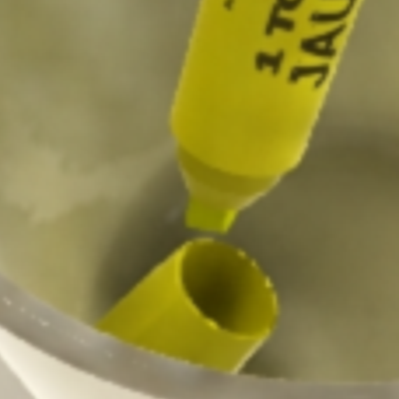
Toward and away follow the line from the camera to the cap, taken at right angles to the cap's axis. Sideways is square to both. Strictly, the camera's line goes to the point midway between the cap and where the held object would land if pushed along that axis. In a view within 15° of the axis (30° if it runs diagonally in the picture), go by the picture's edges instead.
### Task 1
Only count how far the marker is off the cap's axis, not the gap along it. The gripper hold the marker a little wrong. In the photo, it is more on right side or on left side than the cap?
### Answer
Left side
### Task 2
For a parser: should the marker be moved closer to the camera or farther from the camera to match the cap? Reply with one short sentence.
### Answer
It should be moved farther from the camera.
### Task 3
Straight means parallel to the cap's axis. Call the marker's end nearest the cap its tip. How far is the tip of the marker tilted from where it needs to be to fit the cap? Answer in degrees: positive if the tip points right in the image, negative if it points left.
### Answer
+20°
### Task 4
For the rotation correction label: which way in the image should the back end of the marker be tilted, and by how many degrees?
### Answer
Right, 20°
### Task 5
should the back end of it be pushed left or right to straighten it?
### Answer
right
